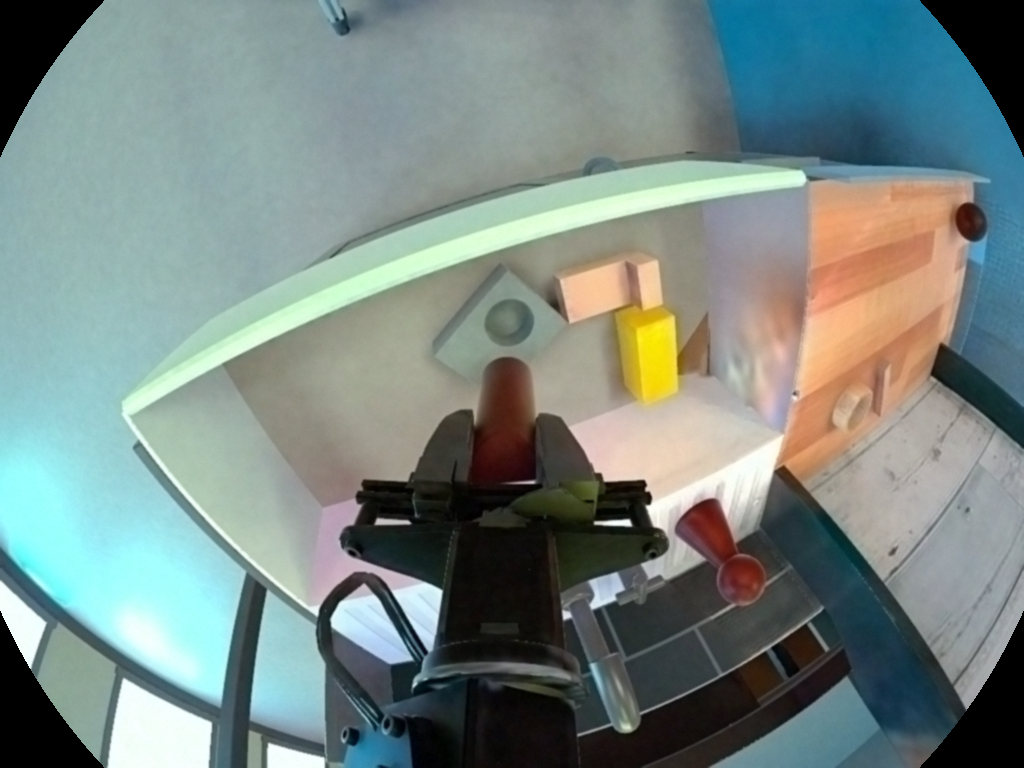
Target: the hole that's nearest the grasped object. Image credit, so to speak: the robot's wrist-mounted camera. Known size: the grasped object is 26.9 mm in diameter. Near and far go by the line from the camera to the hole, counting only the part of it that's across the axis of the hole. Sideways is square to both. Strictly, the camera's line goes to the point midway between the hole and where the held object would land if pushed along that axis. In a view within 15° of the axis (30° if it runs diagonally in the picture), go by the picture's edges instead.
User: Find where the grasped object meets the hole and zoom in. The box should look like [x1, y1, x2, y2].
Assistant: [380, 260, 700, 580]
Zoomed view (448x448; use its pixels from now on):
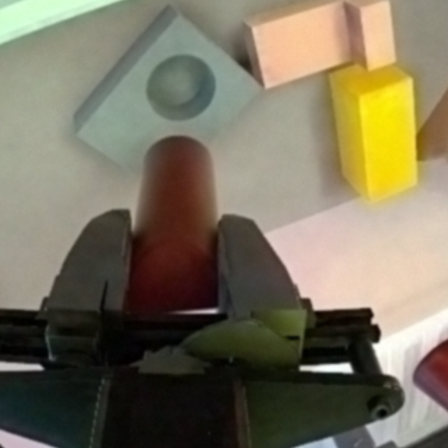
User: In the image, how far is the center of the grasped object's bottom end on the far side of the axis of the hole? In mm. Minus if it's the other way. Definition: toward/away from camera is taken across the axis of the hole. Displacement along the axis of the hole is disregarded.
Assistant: 16.9
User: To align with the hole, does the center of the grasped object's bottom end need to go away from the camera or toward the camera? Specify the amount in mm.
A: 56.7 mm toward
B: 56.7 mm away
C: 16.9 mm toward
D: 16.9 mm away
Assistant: C
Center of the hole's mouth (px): [181, 88]
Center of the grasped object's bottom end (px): [178, 166]
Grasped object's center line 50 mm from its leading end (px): [176, 249]
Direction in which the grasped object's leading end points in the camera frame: [0.00, -0.50, 0.87]
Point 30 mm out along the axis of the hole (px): [199, 118]
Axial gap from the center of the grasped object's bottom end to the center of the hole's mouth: 24.4 mm
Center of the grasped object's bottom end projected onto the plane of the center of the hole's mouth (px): [165, 138]
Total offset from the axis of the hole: 22.6 mm
